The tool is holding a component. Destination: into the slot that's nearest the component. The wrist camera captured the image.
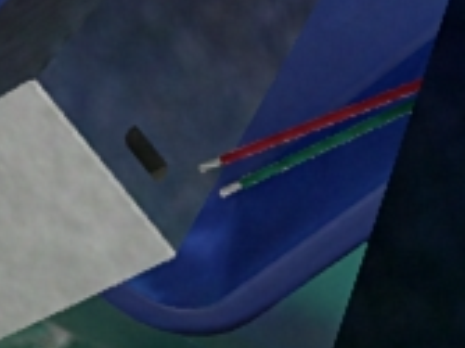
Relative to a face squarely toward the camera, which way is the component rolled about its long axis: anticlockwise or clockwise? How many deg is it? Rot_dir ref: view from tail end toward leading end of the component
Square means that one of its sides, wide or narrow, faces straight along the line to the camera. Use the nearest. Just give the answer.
Anticlockwise, 28°
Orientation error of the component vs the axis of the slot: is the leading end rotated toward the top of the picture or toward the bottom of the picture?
Up
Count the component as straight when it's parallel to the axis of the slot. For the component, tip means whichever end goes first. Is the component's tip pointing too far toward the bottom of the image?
No
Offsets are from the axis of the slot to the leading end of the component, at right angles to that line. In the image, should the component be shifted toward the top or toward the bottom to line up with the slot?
Toward the top
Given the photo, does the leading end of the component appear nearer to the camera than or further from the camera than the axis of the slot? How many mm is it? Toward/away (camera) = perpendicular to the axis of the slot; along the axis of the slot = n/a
Nearer, 2.1 mm
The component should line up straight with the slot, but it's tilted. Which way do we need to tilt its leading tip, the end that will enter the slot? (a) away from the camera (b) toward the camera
b
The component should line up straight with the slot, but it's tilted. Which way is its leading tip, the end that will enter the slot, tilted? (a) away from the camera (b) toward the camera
a
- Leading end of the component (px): (211, 180)
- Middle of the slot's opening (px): (146, 154)
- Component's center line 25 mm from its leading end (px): (390, 105)
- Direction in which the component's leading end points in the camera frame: [-0.75, 0.42, 0.50]
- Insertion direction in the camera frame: [-0.77, 0.47, 0.43]
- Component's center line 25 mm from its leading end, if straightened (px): (393, 89)
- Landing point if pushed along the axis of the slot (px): (158, 206)
